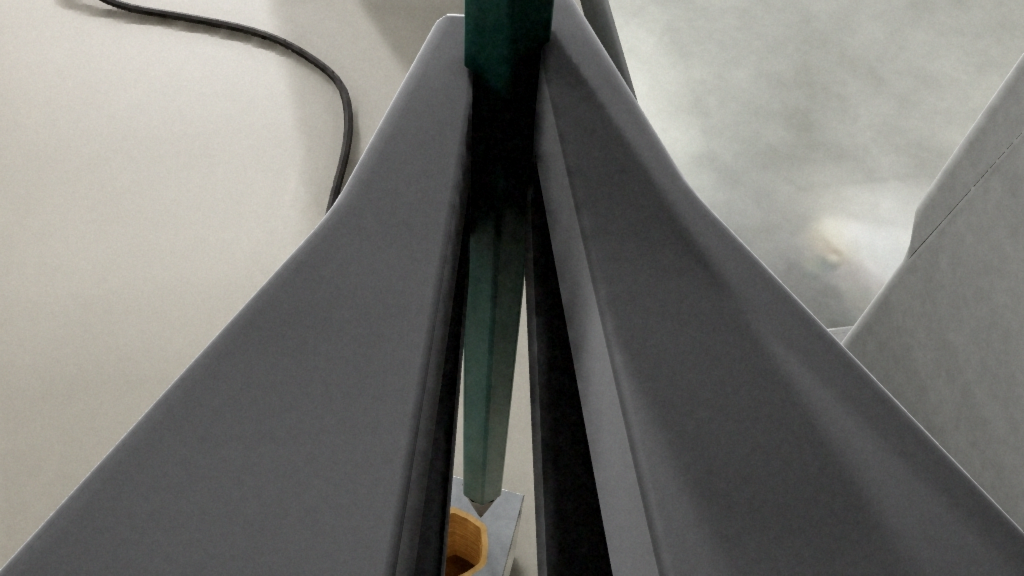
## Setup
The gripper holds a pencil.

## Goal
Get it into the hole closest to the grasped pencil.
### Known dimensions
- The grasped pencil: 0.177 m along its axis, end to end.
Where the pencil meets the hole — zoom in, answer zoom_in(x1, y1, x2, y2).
zoom_in(370, 356, 590, 576)
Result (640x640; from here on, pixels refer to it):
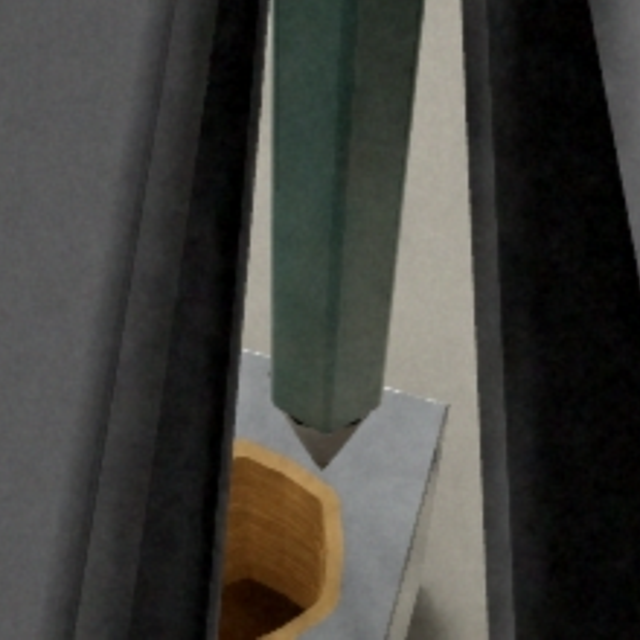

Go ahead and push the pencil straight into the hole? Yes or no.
No. Shift the pencil 5 mm left and 4 mm to the near side. Then guide it straight in.
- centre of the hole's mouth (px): [239, 549]
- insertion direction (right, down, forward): [-0.04, 0.50, 0.86]
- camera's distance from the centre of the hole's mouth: 19.3 cm
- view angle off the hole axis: 15°
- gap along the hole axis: 4 mm
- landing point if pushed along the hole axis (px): [321, 486]
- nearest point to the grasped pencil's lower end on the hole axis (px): [238, 531]
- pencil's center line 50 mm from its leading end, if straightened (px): [334, 173]
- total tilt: 1°
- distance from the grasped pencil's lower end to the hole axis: 7 mm
